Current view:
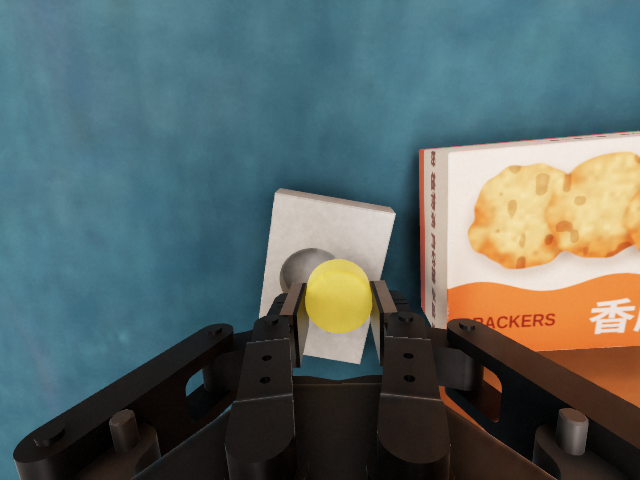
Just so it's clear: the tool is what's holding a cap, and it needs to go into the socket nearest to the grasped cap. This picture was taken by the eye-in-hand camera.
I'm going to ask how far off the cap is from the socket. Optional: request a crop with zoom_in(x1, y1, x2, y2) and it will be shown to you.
zoom_in(260, 170, 450, 360)
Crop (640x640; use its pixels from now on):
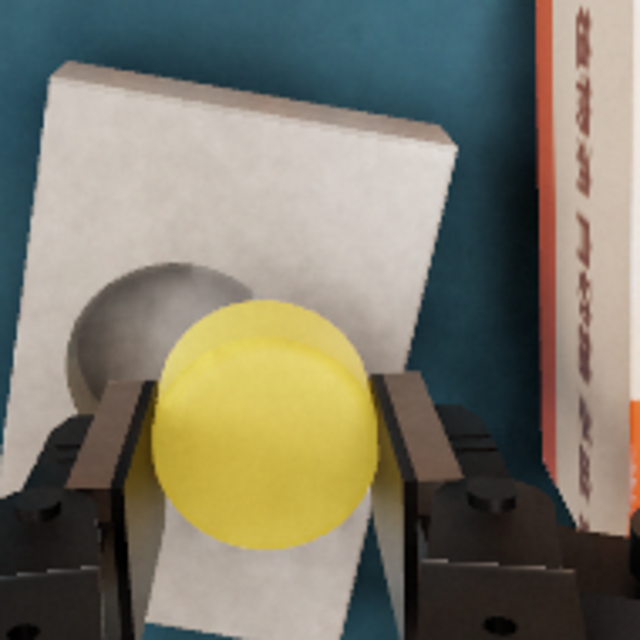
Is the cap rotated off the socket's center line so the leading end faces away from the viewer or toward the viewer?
away
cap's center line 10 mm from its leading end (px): (264, 427)
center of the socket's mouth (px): (177, 370)
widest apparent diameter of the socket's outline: 226 px
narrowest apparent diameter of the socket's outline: 207 px
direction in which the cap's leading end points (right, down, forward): [0.04, -0.23, 0.97]
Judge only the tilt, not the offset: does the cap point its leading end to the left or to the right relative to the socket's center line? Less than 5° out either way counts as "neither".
neither
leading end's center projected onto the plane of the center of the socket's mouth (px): (262, 369)
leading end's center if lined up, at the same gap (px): (172, 401)
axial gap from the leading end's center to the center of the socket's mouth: 12 mm
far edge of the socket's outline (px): (171, 471)
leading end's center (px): (263, 400)
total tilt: 3°
